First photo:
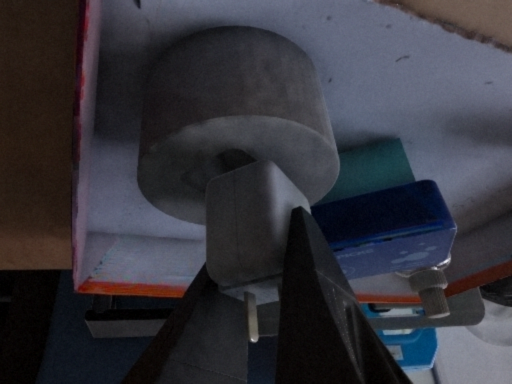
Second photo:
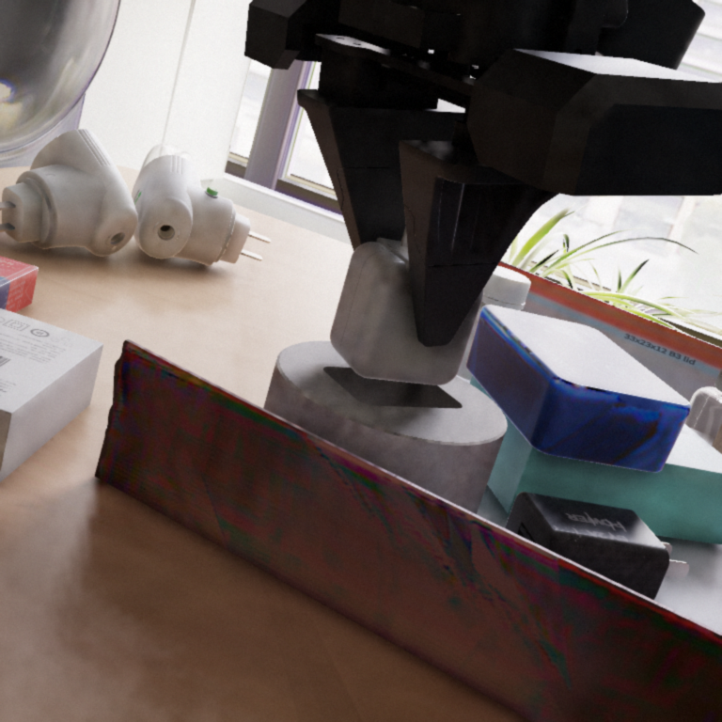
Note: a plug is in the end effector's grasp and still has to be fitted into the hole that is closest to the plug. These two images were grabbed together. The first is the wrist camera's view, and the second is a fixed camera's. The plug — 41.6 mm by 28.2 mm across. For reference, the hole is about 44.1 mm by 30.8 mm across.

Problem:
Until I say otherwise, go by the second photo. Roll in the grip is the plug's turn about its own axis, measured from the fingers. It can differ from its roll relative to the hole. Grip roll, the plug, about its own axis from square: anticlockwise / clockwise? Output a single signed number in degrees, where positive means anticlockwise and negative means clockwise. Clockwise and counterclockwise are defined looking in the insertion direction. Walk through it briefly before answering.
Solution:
Across its leading end, its midline runs from [343, 364] to [432, 374]
Square in the fingers, that would run from [346, 366] to [429, 371]
So it's rolled about 8° clockwise
So: -8

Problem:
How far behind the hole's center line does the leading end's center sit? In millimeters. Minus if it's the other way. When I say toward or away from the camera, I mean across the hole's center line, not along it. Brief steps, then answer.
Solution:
The second photo: leading end at [388, 369], hole at [393, 387]
The first photo: leading end at [259, 186], hole at [240, 184]
Let g be the gap along the axis, d the offset away from the second photo's camera, and s the offset to the right in the second photo
s ≈ -3.3 mm
In the second photo it looks 5.6 mm out along the axis: 0.95 g + 0.32 d = 5.6
In the first photo it looks 7.6 mm across the axis (right is positive): 1.0 d - 0.04 s = 7.6
Solving: g = 3.4 mm, d = 7.5 mm
So: 7.5

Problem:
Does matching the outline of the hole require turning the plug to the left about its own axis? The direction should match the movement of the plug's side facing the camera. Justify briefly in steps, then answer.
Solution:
Across its leading end, its midline runs from [343, 364] to [432, 374]
Matched to the hole, that would run from [346, 367] to [429, 371]
So it's rolled about 8° to the left
So: No
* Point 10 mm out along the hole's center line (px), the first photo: [242, 205]
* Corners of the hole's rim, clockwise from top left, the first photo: [174, 178], [235, 144], [299, 190], [244, 214]
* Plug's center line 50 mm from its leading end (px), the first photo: [271, 312]
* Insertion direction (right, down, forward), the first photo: [-0.09, -0.86, 0.51]
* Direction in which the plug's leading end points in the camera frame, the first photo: [-0.08, -0.85, 0.51]
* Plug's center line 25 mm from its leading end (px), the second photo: [409, 303]
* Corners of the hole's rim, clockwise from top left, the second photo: [318, 365], [419, 371], [467, 408], [362, 405]
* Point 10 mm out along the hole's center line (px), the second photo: [401, 360]
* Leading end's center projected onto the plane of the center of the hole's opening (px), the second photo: [386, 377]
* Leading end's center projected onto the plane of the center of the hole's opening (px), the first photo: [258, 179]
